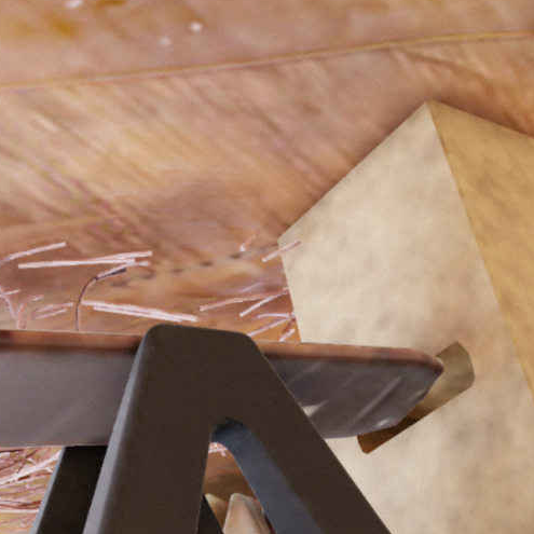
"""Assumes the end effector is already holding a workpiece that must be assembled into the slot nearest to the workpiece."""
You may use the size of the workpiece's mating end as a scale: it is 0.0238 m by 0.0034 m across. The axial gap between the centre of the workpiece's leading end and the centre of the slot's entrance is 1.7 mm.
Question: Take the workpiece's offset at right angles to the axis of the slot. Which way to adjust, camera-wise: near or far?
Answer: Far.

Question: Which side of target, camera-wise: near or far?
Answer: Near.

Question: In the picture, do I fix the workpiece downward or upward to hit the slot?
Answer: Fix it downward in the picture.

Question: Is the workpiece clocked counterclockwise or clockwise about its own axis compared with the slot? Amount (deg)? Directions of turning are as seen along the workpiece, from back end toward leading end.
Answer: 6° counterclockwise

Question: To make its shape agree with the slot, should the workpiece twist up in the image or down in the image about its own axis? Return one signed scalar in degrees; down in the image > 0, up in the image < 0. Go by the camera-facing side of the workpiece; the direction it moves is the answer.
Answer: 6

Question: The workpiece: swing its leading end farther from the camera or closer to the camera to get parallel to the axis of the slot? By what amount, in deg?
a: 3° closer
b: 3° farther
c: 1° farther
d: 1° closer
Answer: b

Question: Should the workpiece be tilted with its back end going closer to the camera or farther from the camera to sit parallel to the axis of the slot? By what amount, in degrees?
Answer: 3° closer

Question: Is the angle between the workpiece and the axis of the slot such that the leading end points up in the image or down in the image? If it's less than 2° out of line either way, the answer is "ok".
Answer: up

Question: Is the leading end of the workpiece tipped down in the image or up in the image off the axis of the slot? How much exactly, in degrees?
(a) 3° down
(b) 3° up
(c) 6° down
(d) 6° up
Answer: d

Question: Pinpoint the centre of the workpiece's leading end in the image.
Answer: (418, 396)

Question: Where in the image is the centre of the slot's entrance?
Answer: (410, 399)

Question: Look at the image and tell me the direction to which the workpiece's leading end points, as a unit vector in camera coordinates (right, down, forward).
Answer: [0.82, 0.08, 0.56]

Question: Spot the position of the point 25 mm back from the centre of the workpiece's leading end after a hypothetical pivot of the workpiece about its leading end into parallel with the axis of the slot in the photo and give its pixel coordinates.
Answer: (296, 379)

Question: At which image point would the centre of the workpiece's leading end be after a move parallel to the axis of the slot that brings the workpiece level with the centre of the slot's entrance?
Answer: (425, 397)
